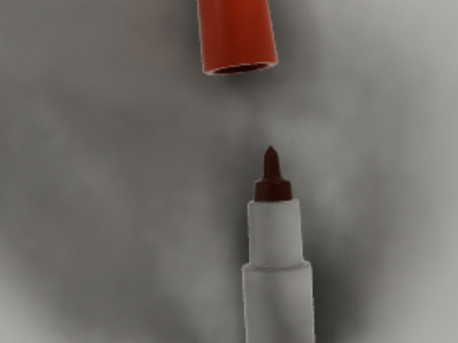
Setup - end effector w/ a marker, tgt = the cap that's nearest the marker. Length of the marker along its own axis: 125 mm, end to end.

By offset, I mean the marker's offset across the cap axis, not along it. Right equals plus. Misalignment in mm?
4.2 mm
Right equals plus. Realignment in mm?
-4.2 mm
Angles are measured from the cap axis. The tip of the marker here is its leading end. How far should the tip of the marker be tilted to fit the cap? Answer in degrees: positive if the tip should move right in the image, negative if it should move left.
-5°
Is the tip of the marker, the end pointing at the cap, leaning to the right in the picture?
Yes
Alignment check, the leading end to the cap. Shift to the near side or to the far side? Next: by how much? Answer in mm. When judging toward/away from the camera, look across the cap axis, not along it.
Hard to tell from this view: probably between 10.0 mm to the near side and 4.0 mm to the far side. A closer look or another angle would help.
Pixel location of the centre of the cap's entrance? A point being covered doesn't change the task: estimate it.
(240, 69)
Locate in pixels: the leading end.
(270, 144)
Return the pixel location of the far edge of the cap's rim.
(241, 72)
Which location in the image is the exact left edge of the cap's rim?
(213, 72)
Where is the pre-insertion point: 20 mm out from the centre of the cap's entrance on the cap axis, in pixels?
(253, 160)
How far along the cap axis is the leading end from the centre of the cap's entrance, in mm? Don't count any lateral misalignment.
17.0 mm
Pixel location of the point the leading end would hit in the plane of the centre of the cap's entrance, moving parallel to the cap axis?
(260, 66)
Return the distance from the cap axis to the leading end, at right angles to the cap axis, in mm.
4.2 mm
